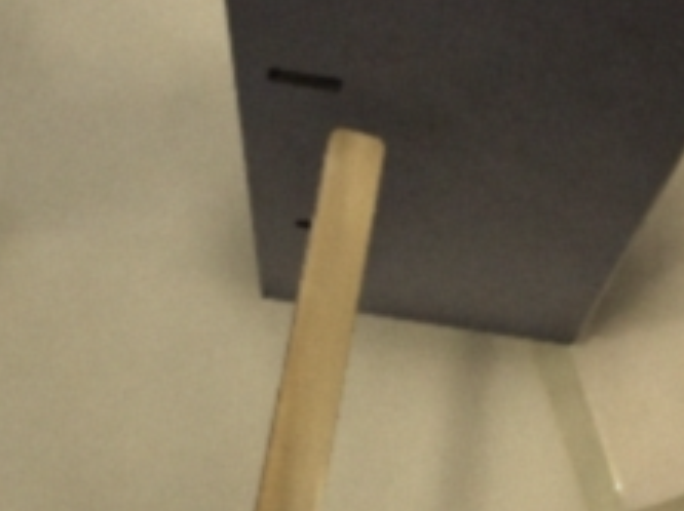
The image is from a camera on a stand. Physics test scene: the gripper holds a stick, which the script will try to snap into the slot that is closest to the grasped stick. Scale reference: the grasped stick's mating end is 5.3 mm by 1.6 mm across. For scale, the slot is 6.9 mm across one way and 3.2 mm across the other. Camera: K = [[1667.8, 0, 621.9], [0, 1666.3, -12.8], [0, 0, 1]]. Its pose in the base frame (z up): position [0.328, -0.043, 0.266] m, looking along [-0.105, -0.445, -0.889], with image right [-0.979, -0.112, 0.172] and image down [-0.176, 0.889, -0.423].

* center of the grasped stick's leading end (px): [358, 135]
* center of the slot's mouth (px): [304, 80]
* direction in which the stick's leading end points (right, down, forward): [0.10, -0.86, 0.51]
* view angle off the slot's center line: 68°
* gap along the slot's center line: 3.8 mm
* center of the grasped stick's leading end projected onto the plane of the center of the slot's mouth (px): [366, 97]
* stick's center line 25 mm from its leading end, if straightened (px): [304, 411]
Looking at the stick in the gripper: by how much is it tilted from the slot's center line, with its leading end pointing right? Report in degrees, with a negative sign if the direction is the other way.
0
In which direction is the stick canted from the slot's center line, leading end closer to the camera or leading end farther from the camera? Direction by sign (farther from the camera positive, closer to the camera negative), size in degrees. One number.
+4
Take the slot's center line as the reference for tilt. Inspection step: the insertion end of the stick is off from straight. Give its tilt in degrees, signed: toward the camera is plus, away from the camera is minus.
-4°
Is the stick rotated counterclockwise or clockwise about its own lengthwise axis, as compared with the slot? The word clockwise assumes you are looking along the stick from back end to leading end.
clockwise
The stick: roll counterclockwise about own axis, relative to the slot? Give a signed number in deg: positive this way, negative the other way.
-14
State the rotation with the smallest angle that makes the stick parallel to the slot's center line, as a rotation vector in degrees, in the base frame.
[-4, 0, 0]
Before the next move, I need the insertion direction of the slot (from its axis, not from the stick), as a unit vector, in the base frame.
[0.00, -1.00, 0.00]
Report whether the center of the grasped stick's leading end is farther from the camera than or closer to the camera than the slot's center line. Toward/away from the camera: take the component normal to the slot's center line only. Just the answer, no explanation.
farther
